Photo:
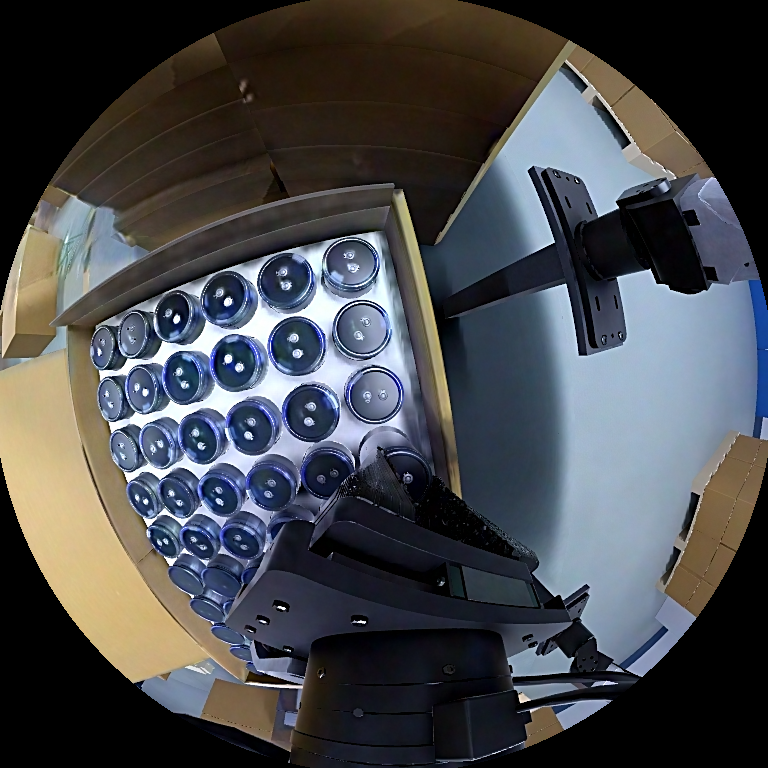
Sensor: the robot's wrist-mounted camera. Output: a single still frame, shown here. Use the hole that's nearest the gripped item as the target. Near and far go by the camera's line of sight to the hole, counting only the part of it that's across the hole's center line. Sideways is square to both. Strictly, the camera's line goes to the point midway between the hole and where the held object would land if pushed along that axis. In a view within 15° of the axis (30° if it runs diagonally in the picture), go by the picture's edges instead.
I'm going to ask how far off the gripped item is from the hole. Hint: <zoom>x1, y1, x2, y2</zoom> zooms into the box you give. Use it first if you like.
<zoom>350, 400, 450, 500</zoom>
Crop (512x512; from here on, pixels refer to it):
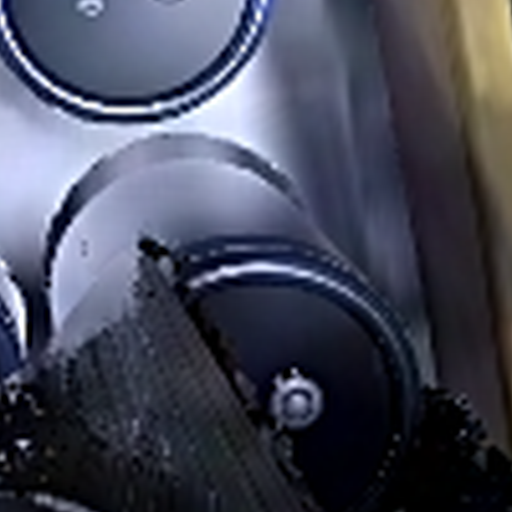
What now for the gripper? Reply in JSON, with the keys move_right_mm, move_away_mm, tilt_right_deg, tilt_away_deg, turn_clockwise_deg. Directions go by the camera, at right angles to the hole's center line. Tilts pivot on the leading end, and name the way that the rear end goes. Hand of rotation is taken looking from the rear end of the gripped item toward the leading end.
{"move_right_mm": 0.8, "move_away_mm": -0.3, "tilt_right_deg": 0, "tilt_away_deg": 4, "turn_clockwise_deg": 0}
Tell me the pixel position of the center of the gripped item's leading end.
[186, 289]
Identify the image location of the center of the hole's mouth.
[179, 264]
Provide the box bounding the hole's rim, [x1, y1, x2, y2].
[44, 134, 308, 385]
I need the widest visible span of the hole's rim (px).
269 px
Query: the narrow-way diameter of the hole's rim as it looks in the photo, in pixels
245 px
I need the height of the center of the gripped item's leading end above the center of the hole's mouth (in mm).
9.1 mm
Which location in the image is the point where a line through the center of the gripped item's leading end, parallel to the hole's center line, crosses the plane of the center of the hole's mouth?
[175, 268]
